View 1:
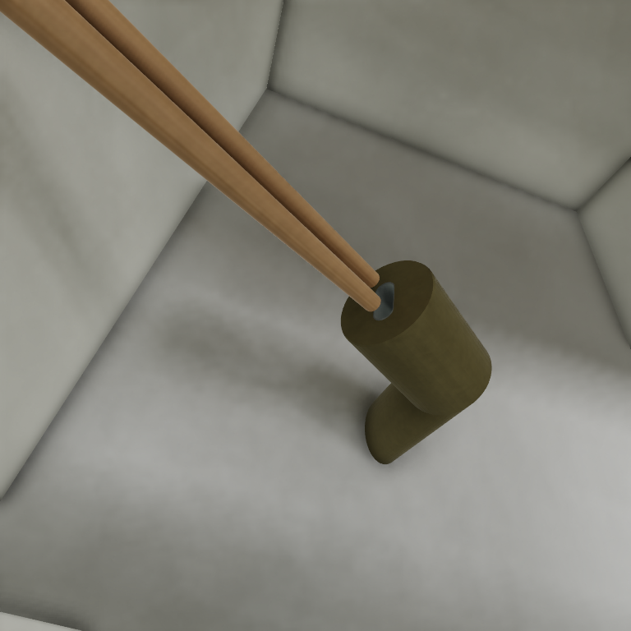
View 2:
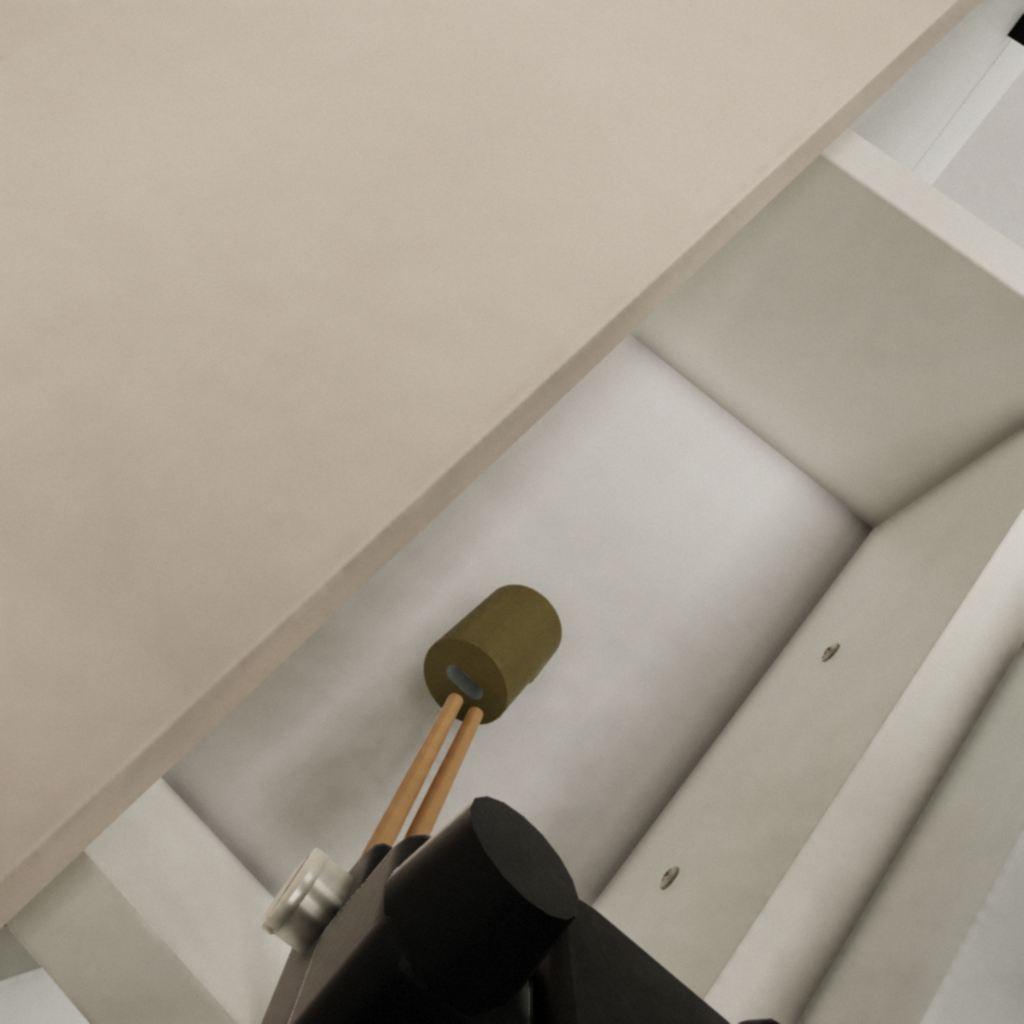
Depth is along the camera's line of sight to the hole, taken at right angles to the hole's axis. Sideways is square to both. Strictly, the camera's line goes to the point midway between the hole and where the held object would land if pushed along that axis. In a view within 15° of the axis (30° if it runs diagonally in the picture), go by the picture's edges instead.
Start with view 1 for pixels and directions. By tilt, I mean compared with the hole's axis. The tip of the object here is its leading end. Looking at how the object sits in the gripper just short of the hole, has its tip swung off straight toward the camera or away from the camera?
Its tip has swung 11° away from the camera.
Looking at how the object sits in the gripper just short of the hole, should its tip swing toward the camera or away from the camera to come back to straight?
Its tip should swing 11° toward the camera.
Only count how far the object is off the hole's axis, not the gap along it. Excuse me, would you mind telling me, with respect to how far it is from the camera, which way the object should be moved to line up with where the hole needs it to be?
Farther from the camera
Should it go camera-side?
No.
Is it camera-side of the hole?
Yes.
